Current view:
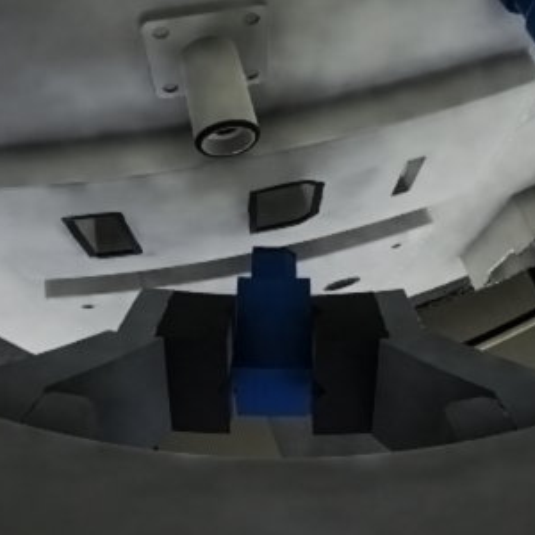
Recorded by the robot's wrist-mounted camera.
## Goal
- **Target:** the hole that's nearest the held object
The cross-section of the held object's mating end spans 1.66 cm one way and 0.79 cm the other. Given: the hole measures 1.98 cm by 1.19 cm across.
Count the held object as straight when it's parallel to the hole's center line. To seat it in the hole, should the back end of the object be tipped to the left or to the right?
right

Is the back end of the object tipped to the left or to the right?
left

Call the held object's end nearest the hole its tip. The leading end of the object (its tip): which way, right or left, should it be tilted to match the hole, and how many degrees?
Left, 12°

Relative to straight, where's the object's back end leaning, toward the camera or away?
It's leaning toward the camera.

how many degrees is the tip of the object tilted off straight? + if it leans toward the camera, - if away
-22°

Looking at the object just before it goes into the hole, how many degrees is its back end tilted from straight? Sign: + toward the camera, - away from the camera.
+22°

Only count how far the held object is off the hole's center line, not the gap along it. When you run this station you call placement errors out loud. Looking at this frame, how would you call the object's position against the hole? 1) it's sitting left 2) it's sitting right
1

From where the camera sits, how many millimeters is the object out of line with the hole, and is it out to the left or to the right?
5.7 mm, to the left
